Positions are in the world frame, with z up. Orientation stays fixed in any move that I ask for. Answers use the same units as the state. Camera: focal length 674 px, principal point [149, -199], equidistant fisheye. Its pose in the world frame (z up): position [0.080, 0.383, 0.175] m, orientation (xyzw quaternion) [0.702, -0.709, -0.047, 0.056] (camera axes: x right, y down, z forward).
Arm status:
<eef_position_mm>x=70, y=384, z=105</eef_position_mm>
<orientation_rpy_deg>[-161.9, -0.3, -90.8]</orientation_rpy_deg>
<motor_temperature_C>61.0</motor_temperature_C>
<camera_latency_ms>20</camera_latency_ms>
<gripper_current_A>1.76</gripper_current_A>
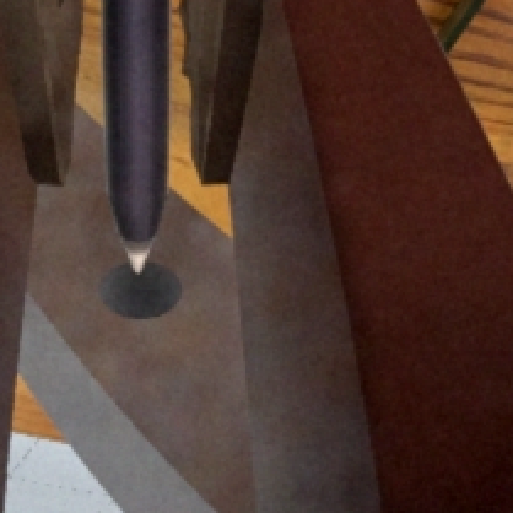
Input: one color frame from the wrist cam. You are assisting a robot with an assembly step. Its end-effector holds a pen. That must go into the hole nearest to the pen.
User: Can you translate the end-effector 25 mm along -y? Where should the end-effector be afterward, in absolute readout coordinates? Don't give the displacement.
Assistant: x=70, y=359, z=105
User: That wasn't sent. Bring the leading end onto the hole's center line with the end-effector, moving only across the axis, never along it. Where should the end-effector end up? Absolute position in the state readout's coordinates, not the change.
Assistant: x=70, y=384, z=102
